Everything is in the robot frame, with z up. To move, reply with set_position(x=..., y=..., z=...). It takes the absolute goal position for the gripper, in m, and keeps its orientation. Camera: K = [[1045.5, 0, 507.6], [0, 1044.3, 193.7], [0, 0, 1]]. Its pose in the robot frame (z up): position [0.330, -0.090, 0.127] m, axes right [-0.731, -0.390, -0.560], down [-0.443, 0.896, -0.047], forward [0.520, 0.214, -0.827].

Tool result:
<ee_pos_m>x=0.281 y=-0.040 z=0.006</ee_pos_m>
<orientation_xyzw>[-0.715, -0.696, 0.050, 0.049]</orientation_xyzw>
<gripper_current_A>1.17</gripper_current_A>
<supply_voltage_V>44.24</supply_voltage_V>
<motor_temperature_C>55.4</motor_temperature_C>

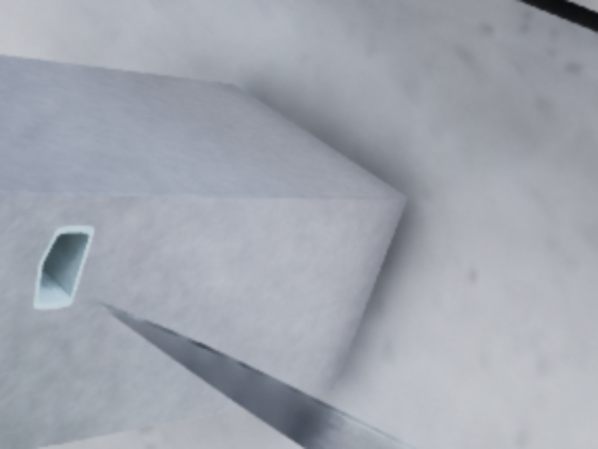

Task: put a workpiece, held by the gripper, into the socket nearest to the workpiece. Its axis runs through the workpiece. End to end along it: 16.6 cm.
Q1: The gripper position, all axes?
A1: x=0.281 y=-0.040 z=0.006
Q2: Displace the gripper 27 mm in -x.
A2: set_position(x=0.254, y=-0.040, z=0.006)
